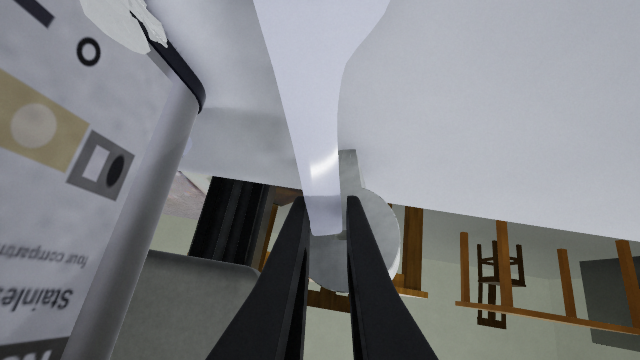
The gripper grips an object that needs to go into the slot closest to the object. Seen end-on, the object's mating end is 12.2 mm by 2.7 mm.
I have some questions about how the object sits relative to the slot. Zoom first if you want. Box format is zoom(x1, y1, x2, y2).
zoom(270, 160, 390, 280)
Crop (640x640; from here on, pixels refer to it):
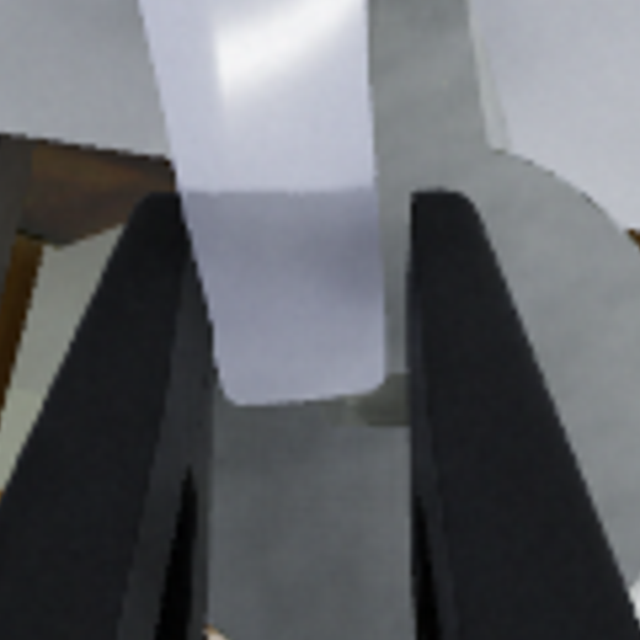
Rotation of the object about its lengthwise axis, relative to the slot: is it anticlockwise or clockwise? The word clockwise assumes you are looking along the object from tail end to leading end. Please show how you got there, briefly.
Across its leading end, its midline runs from (240, 397) to (367, 384)
Matched to the slot, that would run from (240, 387) to (367, 394)
So it's rolled about 9° anticlockwise
=> Anticlockwise
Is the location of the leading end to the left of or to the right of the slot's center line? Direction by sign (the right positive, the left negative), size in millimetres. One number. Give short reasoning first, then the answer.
Leading end at (304, 391), slot at (398, 400)
Gap along the axis ≈ 17.5 mm
Pushed straight in, it lands at (348, 433)
Its miss has a component of 50.7 px to the left
Scale that way ≈ 11.24 px/mm
Offset = 50.7 / 11.24 = 4.5 mm
=> -4.5
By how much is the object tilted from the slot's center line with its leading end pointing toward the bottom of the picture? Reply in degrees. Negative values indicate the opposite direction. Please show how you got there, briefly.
Leading end at (304, 391)
50 mm back along its center line: (289, 85)
If it were straight, that would be at (72, 166)
The difference has a component of 70.3 px toward the top of the picture
At about 19.22 px/mm, that's 70.3 / 19.22 = 3.7 mm
Its tail end leans asin(3.7 / 50) = 4° that way, so its leading end points toward the bottom of the picture
=> 4
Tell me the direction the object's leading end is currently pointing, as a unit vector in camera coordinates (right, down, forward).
[0.04, 0.46, 0.89]
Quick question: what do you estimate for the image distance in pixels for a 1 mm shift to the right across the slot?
11.3
